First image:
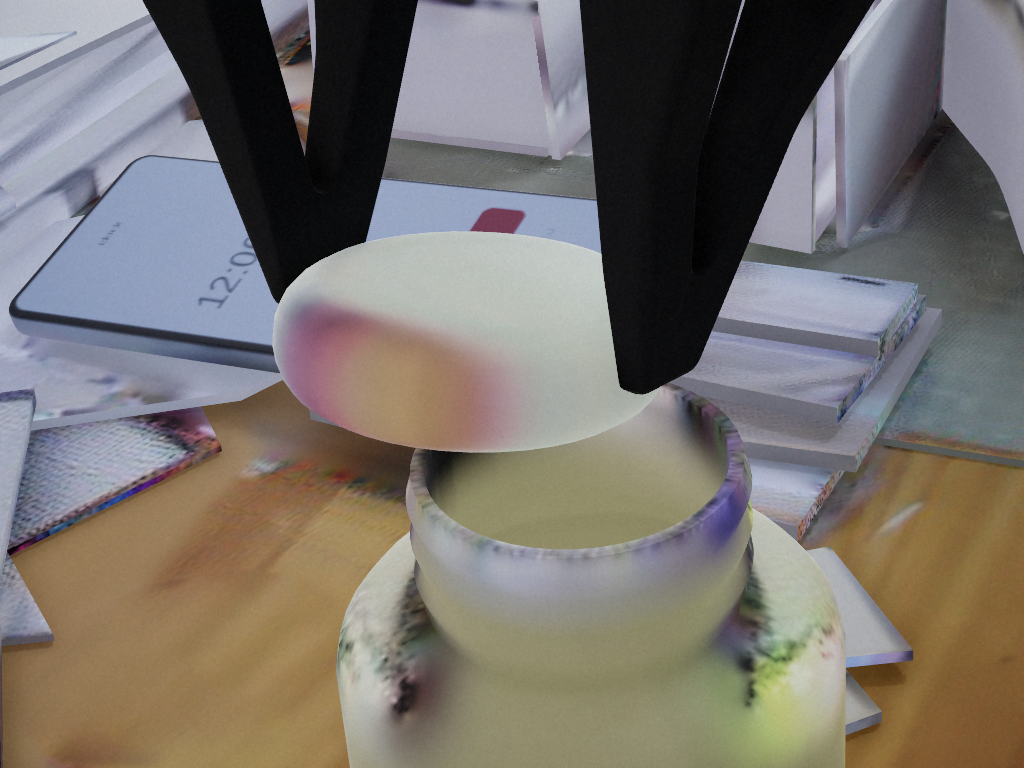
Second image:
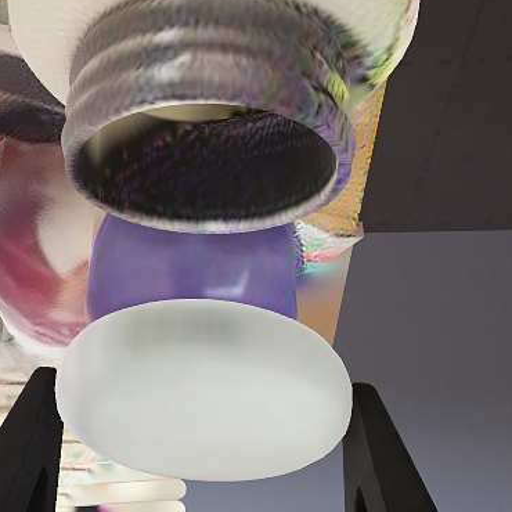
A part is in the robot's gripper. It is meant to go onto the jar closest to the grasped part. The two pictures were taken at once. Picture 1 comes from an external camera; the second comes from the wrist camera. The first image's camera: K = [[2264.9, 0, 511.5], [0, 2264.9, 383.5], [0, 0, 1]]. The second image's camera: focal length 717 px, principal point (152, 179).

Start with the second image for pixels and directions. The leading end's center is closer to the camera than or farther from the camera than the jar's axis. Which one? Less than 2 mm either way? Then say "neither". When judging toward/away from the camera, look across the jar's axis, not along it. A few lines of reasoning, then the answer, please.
The second image: leading end at (202, 358), jar at (205, 176)
The first image: leading end at (471, 390), jar at (576, 459)
Let g be the gap along the axis, d the offset away from the second image's camera, and s the offset to the right in the second image
s ≈ 0.1 mm
In the second image it looks 32.8 mm out along the axis: 0.88 g + 0.48 d = 32.8
In the first image it looks 9.7 mm out along the axis: 0.83 g - 0.46 d - 0.3 s = 9.7
Solving: g = 24.6 mm, d = 23.2 mm
=> farther
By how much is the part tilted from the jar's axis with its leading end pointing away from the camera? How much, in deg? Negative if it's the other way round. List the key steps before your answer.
Leading end at (202, 358)
10 mm back along its center line: (200, 412)
If it were straight, that would be at (201, 415)
The difference has a component of 2.2 px closer to the camera
At about 1.07 px/mm, that's 2.2 / 1.07 = 2.1 mm
Its back end leans asin(2.1 / 10) = 12° that way, so its leading end points farther from the camera
=> 12
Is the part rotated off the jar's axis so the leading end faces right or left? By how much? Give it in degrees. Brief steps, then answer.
Leading end at (202, 358)
10 mm back along its center line: (200, 412)
If it were straight, that would be at (201, 415)
The difference has a component of 0.7 px left
At about 5.83 px/mm, that's 0.7 / 5.83 = 0.1 mm
Its back end leans asin(0.1 / 10) = 1° that way, so its leading end points right
=> 1° right
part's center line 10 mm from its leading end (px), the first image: (473, 317)
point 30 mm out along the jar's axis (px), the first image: (563, 273)
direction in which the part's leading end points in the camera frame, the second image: [0.08, -0.76, 0.64]
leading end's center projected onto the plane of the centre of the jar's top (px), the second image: (205, 233)
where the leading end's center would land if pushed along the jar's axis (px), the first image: (487, 546)
